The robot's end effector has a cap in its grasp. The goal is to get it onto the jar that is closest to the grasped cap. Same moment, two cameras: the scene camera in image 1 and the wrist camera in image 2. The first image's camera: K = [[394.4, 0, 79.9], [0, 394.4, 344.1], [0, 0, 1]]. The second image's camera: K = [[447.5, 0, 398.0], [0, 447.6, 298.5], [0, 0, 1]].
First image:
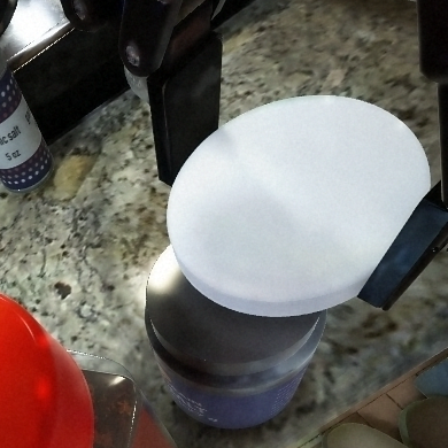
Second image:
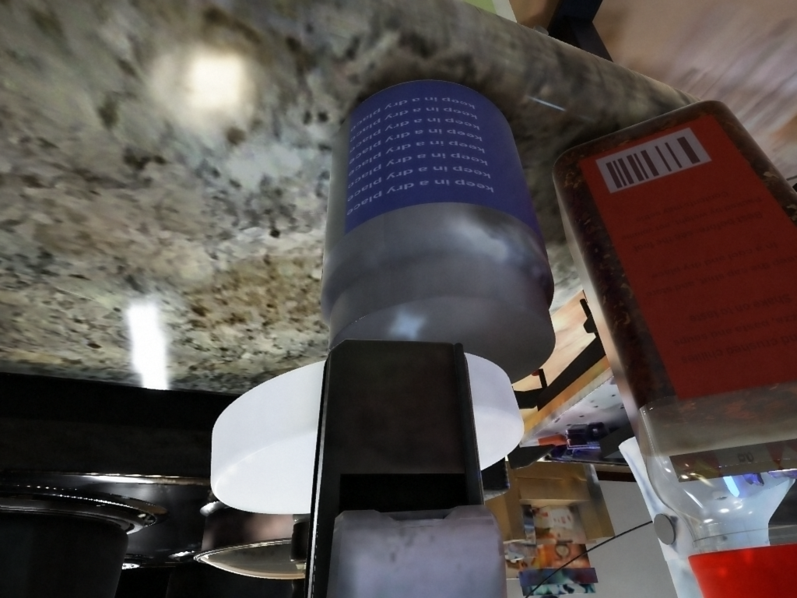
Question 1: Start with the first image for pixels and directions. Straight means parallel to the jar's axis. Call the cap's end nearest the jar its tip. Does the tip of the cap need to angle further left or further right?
Further left
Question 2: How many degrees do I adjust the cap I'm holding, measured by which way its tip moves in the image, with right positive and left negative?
-2°
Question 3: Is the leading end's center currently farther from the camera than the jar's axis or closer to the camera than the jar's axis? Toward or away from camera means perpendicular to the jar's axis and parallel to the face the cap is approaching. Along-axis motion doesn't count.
Farther
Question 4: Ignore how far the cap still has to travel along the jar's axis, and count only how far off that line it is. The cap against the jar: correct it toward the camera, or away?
toward the camera
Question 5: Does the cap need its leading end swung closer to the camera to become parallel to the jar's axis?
Yes
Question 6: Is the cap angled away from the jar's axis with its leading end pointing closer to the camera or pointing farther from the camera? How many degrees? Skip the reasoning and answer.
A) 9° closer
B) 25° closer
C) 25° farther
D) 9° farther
D
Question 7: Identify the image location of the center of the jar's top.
[229, 284]
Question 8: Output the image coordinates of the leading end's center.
[280, 215]
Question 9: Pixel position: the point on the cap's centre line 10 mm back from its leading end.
[282, 195]
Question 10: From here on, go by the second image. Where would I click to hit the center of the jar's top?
[440, 359]
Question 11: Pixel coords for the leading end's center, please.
[369, 421]
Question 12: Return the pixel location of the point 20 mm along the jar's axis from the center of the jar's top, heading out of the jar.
[448, 436]
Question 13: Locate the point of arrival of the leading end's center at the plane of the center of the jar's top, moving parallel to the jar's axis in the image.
[368, 352]
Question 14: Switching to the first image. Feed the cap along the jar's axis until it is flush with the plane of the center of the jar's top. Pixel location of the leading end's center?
[275, 250]
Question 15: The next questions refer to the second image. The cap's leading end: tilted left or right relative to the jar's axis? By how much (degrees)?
Left, 9°
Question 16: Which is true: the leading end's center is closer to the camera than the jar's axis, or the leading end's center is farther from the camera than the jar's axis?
Closer
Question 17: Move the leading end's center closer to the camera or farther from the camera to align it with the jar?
Farther
